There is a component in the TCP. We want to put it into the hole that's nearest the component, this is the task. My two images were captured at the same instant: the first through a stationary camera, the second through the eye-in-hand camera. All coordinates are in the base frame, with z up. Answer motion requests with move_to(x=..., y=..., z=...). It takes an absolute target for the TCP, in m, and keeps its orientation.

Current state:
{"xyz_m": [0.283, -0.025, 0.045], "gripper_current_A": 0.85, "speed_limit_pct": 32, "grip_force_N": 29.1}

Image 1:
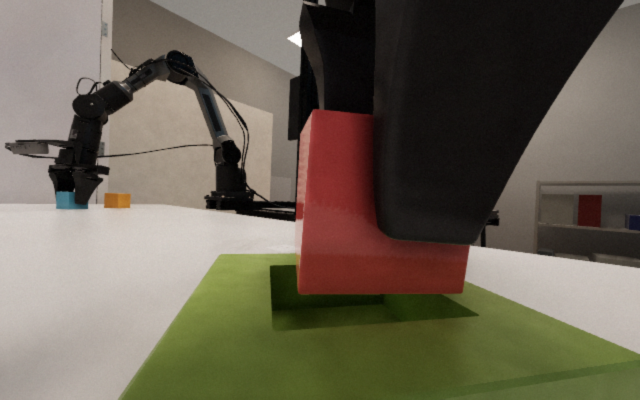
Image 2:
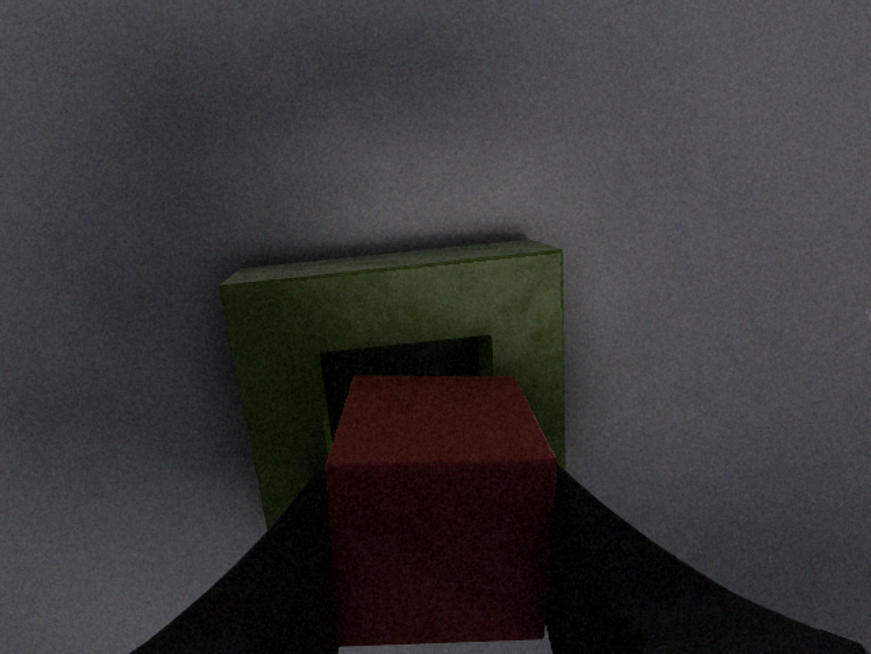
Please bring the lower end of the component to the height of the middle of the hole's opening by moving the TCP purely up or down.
move_to(x=0.283, y=-0.025, z=0.040)
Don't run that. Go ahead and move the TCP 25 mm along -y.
move_to(x=0.283, y=-0.050, z=0.045)
